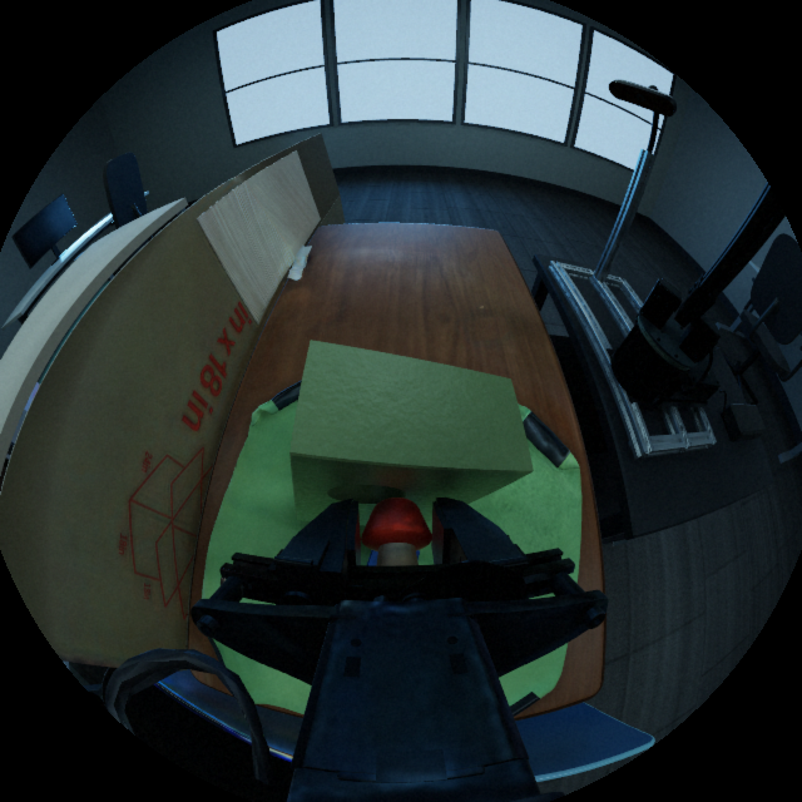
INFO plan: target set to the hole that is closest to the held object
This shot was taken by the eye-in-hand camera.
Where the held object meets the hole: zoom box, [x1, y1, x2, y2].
[290, 420, 520, 650]
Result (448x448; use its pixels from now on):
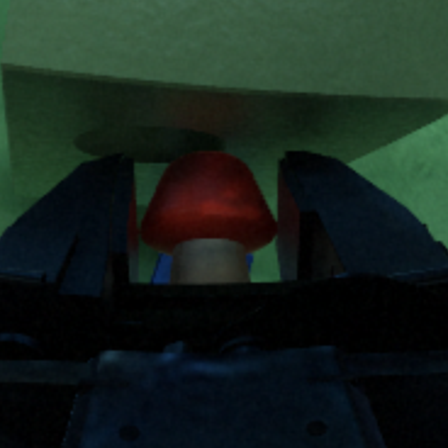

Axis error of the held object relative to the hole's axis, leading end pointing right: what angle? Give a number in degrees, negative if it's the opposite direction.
1

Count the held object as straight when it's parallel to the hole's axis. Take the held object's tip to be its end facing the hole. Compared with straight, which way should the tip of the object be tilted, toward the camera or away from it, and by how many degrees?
Toward the camera, 15°

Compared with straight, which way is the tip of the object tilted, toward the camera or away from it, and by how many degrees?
Away from the camera, 15°

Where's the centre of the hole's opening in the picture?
(149, 147)

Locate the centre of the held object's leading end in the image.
(206, 162)

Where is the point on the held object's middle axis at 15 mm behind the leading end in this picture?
(208, 230)

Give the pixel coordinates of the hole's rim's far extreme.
(153, 163)

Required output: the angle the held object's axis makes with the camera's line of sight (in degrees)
63°

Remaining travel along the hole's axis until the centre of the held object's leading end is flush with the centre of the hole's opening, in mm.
3 mm

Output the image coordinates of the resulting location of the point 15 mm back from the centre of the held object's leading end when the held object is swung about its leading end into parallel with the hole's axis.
(208, 234)

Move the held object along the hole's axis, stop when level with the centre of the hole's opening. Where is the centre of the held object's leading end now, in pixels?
(206, 146)

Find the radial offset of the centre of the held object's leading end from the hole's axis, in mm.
12 mm
